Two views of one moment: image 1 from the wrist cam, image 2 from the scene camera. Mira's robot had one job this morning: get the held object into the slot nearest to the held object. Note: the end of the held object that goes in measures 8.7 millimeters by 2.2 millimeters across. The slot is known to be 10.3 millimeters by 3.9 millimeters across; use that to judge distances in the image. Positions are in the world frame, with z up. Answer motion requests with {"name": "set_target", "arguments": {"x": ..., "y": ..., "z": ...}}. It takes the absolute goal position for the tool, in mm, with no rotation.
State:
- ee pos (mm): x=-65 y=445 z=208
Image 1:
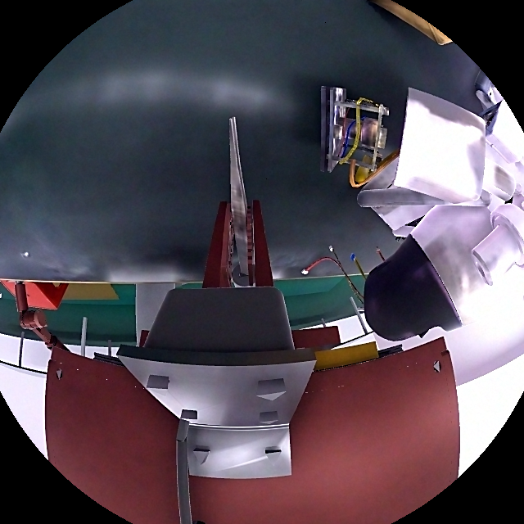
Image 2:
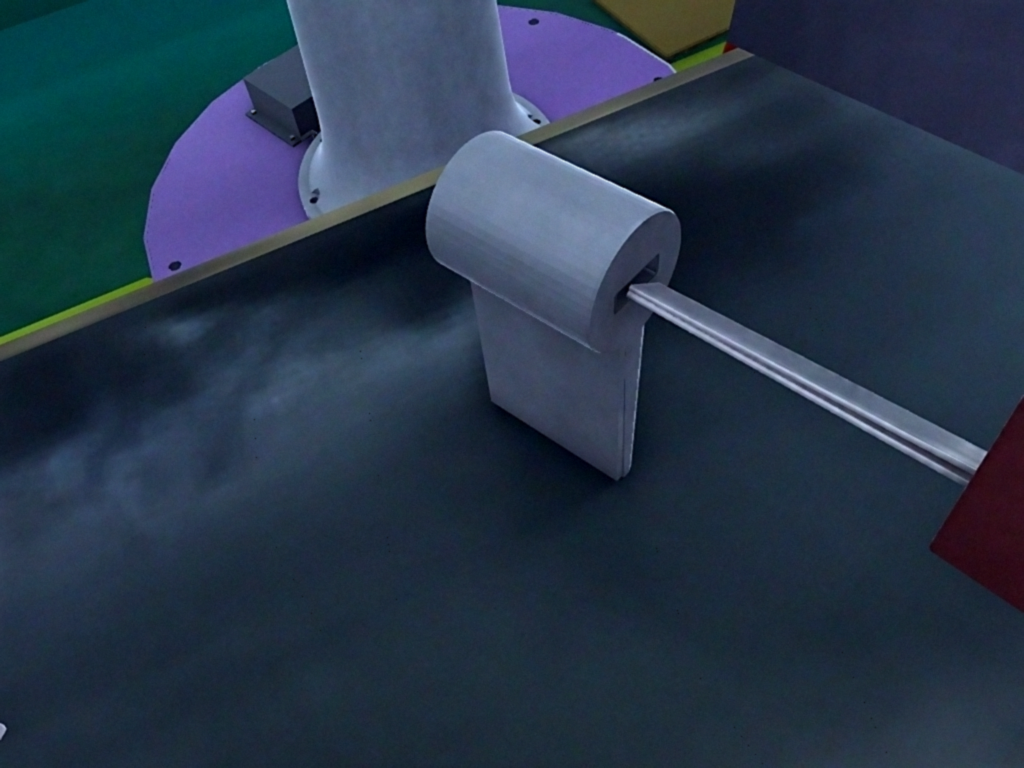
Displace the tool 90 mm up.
{"name": "set_target", "arguments": {"x": -65, "y": 445, "z": 298}}
